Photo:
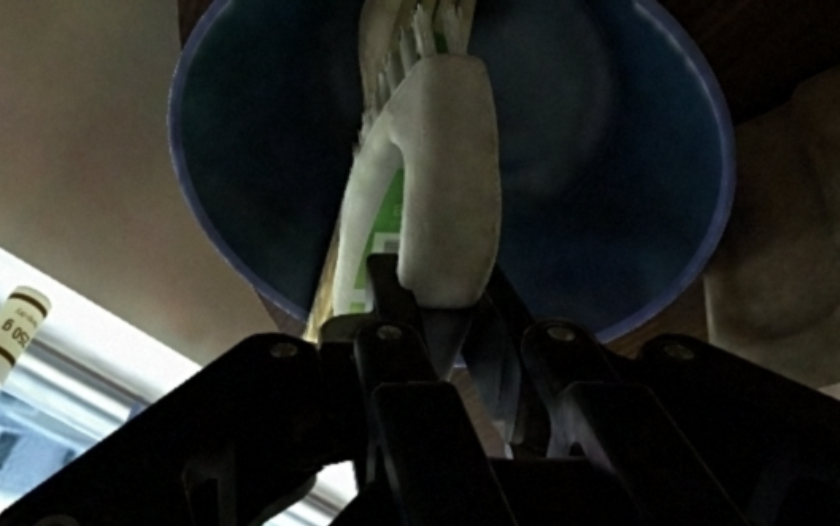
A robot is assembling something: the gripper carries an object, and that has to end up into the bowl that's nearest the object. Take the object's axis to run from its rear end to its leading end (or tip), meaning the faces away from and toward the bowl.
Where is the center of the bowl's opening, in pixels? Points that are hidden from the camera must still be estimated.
(426, 206)
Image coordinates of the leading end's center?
(412, 147)
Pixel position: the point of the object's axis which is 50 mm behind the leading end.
(424, 303)
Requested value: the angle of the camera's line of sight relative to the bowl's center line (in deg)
43°
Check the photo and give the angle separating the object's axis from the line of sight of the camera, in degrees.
47°
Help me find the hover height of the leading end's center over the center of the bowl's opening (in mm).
14.2 mm
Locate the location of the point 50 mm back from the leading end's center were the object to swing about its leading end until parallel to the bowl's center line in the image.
(373, 281)
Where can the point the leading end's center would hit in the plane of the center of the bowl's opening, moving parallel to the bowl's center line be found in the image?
(422, 115)
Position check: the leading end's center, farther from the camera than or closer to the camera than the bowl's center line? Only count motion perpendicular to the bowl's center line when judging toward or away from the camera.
Closer
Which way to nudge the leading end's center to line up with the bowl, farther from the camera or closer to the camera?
Farther
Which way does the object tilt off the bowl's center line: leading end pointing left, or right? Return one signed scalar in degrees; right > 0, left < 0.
-15
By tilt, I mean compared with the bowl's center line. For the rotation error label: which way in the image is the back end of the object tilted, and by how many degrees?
Right, 15°
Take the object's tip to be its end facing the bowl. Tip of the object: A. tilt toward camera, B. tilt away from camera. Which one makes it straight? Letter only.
B
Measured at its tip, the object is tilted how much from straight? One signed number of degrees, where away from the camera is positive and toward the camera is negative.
-6°
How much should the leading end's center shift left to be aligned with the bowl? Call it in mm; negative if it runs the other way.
-8.4
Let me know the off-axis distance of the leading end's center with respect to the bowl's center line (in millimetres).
34.5 mm
